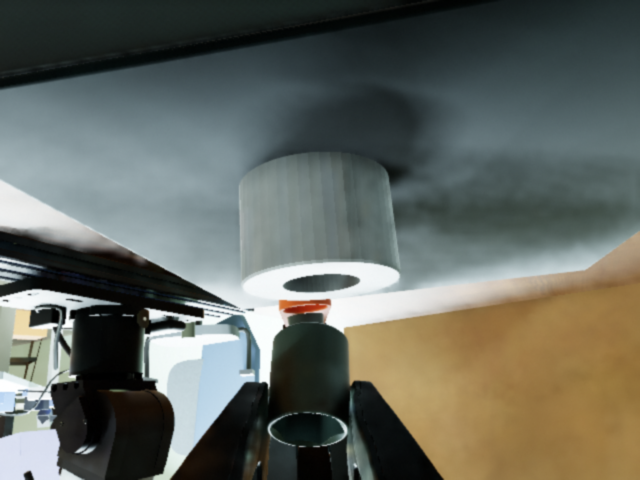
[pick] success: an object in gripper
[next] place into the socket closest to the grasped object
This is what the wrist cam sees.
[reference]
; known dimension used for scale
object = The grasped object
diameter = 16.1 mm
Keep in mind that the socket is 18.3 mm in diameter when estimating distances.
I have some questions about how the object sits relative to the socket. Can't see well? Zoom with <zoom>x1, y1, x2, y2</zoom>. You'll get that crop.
<zoom>160, 220, 420, 480</zoom>
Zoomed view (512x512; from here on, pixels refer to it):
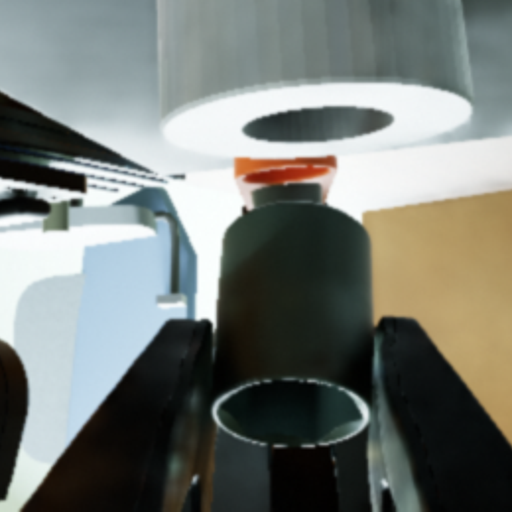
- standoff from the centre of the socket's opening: 14 mm
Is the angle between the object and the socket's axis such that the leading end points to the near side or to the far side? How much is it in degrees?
26° to the far side
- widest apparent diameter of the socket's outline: 153 px
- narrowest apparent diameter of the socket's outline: 35 px
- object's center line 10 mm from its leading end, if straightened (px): (303, 337)
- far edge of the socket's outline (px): (318, 142)
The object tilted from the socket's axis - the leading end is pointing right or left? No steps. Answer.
right
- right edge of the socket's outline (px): (394, 120)
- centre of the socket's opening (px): (317, 125)
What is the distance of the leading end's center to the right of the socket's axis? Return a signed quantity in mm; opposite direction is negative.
-3
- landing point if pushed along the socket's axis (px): (288, 113)
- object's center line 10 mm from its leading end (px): (294, 326)
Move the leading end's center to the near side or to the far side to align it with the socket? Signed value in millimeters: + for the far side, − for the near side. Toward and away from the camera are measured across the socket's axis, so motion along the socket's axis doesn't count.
7
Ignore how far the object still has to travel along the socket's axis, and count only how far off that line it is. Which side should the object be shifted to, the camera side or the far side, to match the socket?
The far side, 7 mm.
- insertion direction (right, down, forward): [-0.07, -0.95, 0.31]
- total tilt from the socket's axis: 27°
